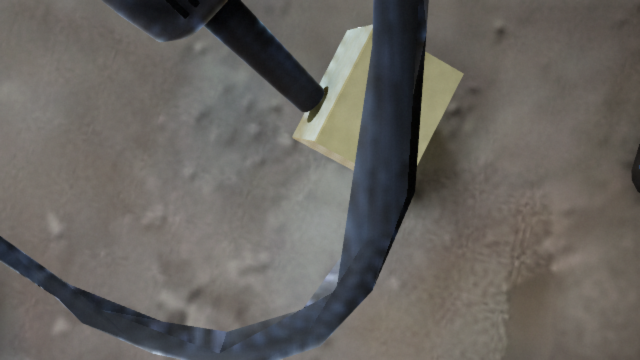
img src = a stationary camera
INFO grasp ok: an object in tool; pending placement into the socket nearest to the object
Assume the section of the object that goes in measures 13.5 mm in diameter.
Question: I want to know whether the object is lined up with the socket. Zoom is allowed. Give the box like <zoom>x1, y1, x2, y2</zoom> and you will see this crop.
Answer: <zoom>230, 0, 370, 140</zoom>
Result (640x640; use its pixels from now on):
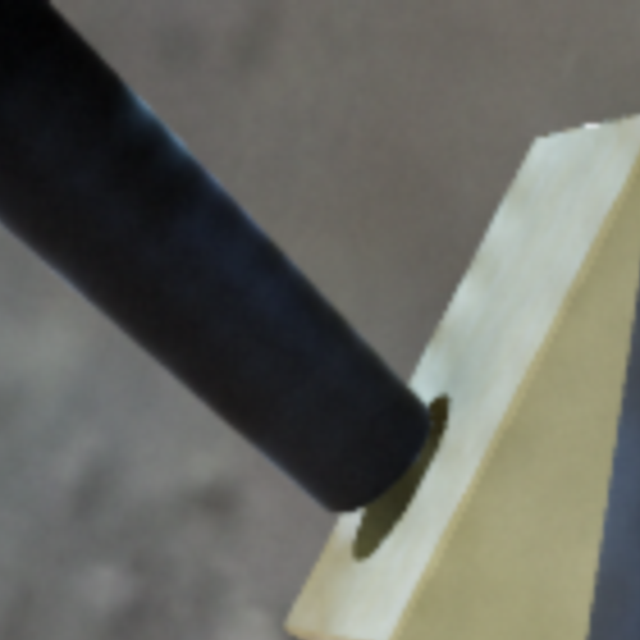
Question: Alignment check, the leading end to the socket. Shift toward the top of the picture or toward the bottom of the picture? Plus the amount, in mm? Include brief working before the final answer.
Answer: Leading end at (381, 463), socket at (401, 477)
Gap along the axis ≈ 1.9 mm
Pushed straight in, it lands at (402, 474)
Its miss has a component of 3.5 px toward the top of the picture
Scale that way ≈ 12.48 px/mm
Offset = 3.5 / 12.48 = 0.3 mm
Final answer: down, 0.3 mm
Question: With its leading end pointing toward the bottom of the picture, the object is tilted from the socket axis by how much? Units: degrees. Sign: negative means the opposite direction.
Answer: 14
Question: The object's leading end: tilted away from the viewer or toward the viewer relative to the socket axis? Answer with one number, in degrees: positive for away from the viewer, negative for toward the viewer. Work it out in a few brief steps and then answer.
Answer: If it were straight, the object would be seen about 78° from end-on
It's seen about 67° from end-on
Its tail end leans 78 - 67 = 11° toward the viewer, so its leading end points away from the viewer
Final answer: 11
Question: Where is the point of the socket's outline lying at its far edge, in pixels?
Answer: (383, 468)
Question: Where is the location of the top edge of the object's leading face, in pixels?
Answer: (430, 408)
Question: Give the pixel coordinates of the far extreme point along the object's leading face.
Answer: (358, 446)
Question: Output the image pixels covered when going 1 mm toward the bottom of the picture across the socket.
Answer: 12.5
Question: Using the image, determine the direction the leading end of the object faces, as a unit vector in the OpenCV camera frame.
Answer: [0.66, 0.61, 0.44]
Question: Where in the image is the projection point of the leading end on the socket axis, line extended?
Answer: (380, 466)
